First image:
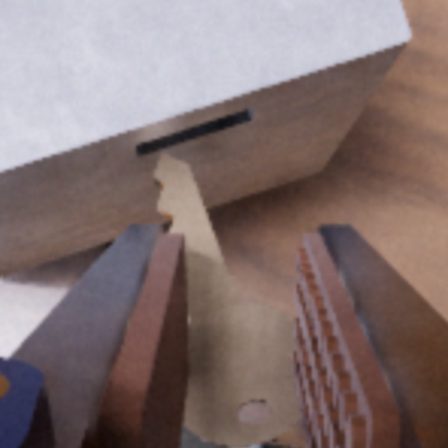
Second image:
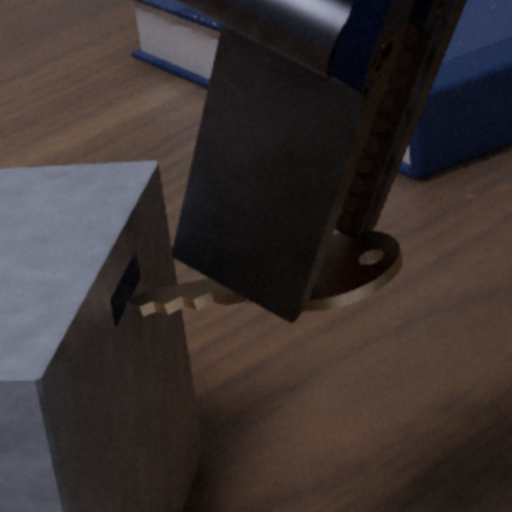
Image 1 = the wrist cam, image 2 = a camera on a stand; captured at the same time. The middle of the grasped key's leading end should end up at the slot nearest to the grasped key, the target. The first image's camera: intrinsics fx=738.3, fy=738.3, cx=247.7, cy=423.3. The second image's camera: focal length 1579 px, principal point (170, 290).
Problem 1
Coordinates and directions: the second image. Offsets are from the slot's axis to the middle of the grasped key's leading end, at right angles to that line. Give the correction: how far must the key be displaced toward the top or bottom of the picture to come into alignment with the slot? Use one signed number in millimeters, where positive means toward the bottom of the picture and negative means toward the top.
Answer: -3.0 mm
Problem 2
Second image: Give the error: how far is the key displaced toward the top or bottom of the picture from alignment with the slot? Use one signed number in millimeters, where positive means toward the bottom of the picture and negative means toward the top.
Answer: +3.0 mm
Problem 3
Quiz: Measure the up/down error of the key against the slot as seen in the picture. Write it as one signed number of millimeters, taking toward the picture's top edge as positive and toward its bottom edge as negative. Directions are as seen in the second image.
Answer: -3.0 mm
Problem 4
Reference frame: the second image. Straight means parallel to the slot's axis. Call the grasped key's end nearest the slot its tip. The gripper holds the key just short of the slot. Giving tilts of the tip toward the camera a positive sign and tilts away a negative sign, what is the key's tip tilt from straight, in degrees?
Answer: -5°
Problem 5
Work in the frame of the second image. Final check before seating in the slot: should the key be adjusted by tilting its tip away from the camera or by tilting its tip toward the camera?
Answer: It should be adjusted by tilting its tip 5° toward the camera.
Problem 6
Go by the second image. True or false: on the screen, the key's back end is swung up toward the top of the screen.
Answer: True
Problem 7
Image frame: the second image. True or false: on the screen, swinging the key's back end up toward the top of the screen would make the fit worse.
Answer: True
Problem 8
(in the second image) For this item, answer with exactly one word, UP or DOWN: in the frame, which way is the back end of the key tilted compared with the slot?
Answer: UP
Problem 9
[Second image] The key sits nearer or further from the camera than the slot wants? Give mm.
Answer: Nearer, 4.6 mm.
